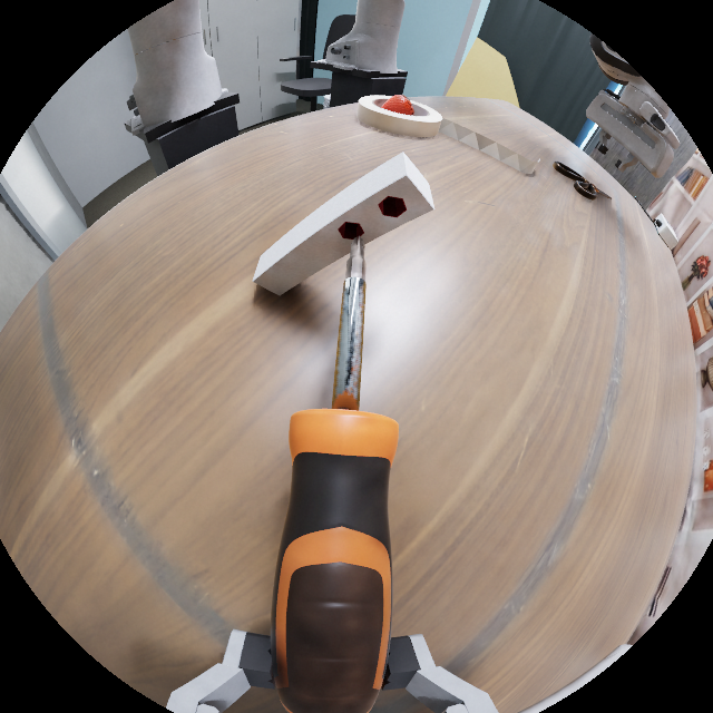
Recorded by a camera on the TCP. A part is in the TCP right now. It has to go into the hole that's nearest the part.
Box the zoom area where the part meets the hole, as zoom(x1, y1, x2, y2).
zoom(280, 200, 400, 320)
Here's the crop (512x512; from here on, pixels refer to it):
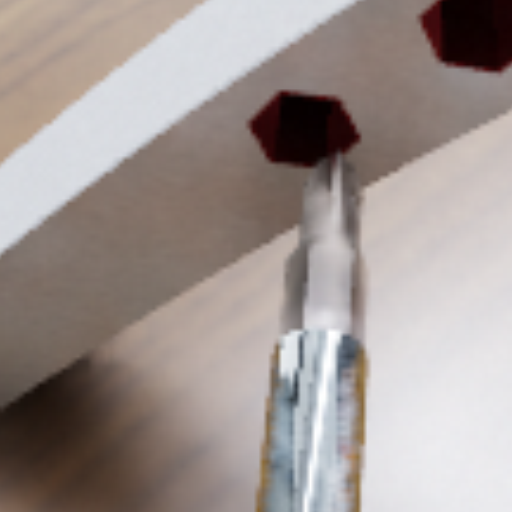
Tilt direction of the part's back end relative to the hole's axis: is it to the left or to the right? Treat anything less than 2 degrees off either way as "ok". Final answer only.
ok
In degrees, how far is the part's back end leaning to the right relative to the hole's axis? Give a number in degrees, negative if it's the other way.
0
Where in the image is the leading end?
(336, 159)
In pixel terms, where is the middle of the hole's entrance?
(304, 131)
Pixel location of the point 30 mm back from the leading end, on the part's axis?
(317, 409)
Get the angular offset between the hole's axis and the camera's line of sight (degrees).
42 degrees
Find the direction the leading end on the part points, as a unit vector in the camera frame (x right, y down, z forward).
[0.06, -0.93, 0.37]
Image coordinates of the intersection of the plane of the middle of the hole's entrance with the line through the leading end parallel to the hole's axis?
(338, 135)
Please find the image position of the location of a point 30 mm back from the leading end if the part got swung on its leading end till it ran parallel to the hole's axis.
(317, 408)
